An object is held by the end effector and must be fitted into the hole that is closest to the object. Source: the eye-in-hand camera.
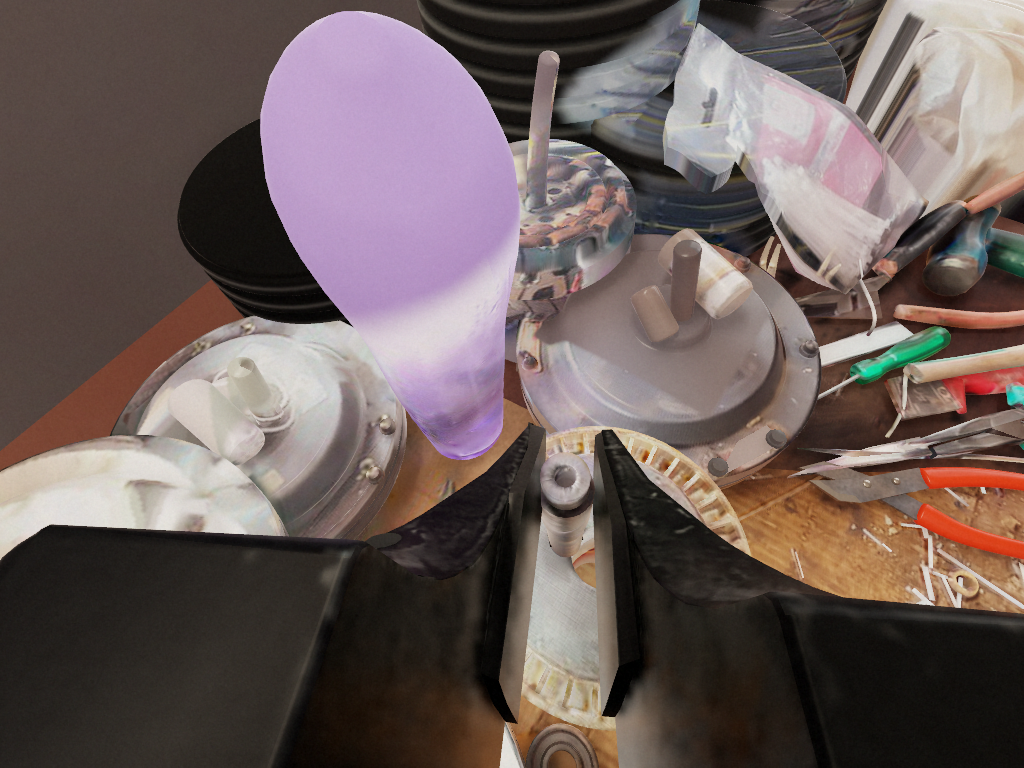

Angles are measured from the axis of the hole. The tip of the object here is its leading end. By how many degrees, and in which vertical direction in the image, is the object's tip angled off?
6° up
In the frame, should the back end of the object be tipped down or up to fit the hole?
up
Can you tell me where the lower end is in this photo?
(565, 541)
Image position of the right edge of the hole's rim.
(634, 555)
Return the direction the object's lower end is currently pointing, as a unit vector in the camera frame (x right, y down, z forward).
[0.10, 0.41, 0.91]
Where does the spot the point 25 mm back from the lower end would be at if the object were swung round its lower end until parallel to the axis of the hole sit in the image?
(565, 526)
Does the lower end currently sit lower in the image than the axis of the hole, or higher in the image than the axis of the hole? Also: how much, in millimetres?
6.5 mm higher
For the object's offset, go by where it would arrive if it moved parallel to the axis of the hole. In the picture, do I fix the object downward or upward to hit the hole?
Fix it downward in the picture.
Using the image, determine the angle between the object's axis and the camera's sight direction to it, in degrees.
7
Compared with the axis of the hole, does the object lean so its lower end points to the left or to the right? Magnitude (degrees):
1° right
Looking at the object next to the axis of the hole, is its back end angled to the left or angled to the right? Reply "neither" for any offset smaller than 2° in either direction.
neither
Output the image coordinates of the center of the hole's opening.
(602, 556)
